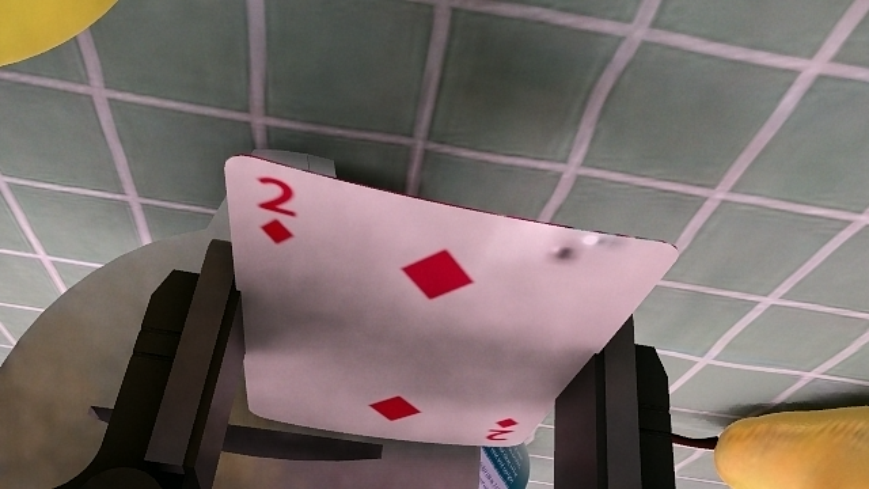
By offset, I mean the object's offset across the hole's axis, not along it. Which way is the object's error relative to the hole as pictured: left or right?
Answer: Right

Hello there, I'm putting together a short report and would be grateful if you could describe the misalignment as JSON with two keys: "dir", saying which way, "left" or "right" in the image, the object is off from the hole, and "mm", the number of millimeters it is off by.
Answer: {"dir": "right", "mm": 31}

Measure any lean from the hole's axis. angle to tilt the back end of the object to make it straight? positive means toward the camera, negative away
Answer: +2°

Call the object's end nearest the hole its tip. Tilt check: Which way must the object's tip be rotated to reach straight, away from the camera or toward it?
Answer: The tip must be rotated 2° away from the camera.

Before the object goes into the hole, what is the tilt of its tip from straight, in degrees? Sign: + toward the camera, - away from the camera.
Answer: +2°
